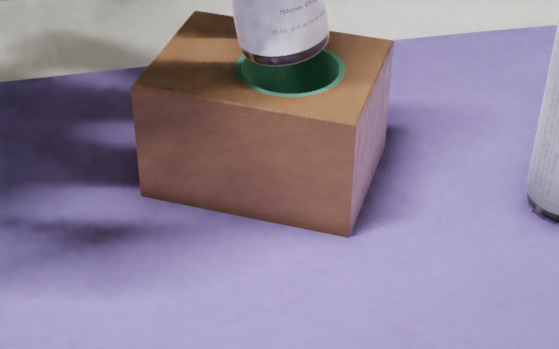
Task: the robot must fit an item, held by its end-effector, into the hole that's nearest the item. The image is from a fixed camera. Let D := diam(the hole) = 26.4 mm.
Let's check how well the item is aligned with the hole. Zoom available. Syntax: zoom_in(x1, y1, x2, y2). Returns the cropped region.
zoom_in(200, 0, 390, 190)
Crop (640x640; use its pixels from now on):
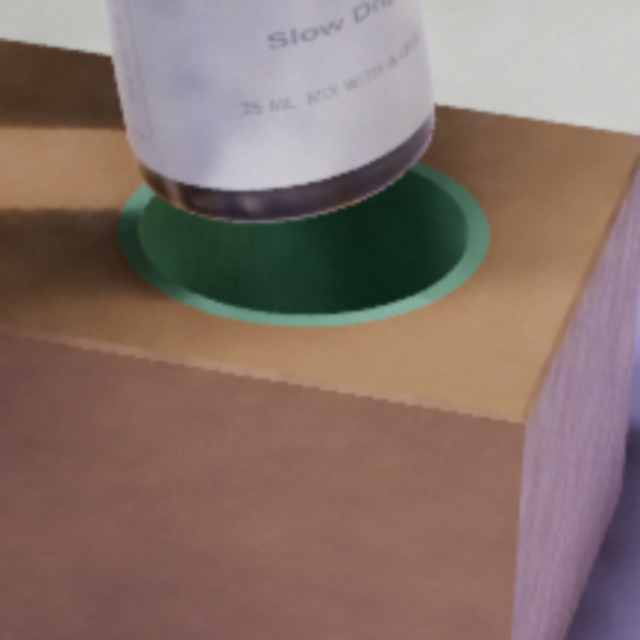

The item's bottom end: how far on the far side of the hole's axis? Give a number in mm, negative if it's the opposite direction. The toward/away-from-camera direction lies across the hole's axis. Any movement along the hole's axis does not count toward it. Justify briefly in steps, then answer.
Bottom at (287, 153), hole at (303, 228)
Gap along the axis ≈ 8.4 mm
Pushed straight in, it lands at (286, 247)
Its miss has a component of 19.3 px towards the camera
Scale that way ≈ 6.33 px/mm
Offset = 19.3 / 6.33 = 3.0 mm
Final answer: -3.0

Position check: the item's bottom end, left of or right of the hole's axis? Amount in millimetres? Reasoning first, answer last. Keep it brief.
Bottom at (287, 153), hole at (303, 228)
Gap along the axis ≈ 8.4 mm
Pushed straight in, it lands at (286, 247)
Its miss has a component of 17.3 px left
Scale that way ≈ 12.54 px/mm
Offset = 17.3 / 12.54 = 1.4 mm
Final answer: Left, 1.4 mm

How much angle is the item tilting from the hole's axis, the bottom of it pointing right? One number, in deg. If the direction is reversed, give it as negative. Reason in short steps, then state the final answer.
Bottom at (287, 153)
10 mm back along its center line: (268, 38)
If it were straight, that would be at (288, 37)
The difference has a component of 19.9 px left
At about 13.16 px/mm, that's 19.9 / 13.16 = 1.5 mm
Its back end leans asin(1.5 / 10) = 9° that way, so its bottom points right
Final answer: 9
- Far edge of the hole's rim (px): (304, 149)
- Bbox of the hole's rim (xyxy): [139, 149, 468, 314]
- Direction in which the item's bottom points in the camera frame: [0.14, 0.80, 0.59]
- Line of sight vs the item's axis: 61 deg
